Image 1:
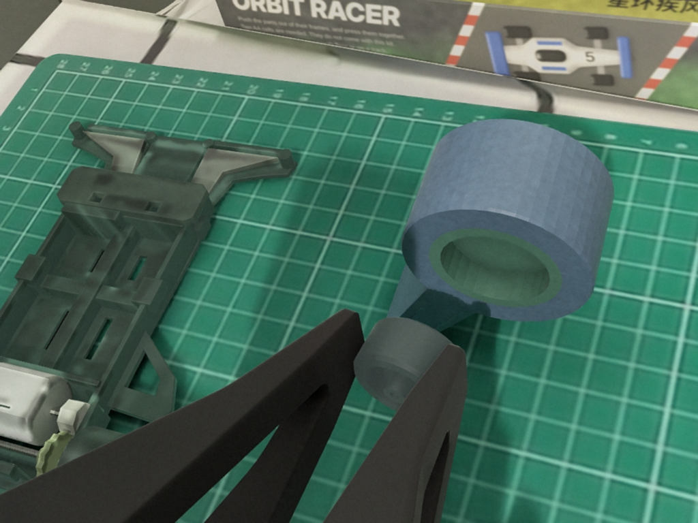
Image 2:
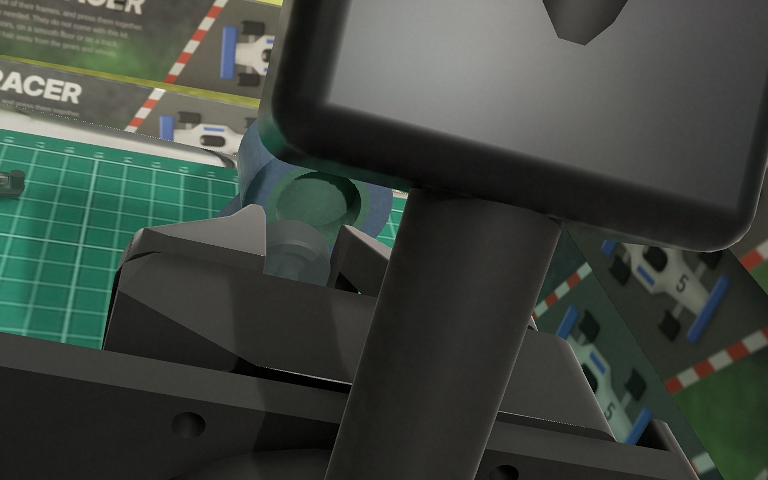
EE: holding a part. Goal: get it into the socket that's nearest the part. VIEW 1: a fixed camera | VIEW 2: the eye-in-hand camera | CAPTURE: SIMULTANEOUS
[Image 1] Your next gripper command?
Tilt the part's back end 9 degrees right and 3 degrees farther from the camera, pivoting on its leading end. Move the part 10.0 mm right and 4.1 mm closer to the camera. Then push it straight in.
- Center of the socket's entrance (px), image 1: (494, 269)
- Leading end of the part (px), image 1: (420, 347)
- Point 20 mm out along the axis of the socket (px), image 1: (470, 349)
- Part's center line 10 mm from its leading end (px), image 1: (399, 385)
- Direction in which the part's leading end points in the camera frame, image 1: [0.46, -0.73, 0.51]
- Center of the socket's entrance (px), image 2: (318, 207)
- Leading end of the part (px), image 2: (287, 254)
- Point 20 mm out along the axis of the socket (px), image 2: (329, 252)
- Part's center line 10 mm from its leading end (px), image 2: (287, 276)
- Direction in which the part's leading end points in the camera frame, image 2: [-0.09, -0.51, 0.85]
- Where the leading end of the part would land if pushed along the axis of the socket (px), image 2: (279, 206)
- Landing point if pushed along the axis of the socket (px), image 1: (446, 265)
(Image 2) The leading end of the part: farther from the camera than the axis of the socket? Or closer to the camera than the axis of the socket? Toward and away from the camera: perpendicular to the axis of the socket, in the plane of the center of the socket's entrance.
Closer
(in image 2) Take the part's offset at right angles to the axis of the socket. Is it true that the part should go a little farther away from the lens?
Yes
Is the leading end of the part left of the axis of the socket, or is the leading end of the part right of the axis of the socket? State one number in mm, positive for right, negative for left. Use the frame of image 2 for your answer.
-10.4
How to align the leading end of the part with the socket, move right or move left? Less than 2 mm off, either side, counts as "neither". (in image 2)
Right
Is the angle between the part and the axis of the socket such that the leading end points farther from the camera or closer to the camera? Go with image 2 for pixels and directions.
Farther
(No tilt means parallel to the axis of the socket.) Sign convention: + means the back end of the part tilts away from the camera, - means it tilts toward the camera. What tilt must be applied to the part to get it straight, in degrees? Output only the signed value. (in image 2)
+8
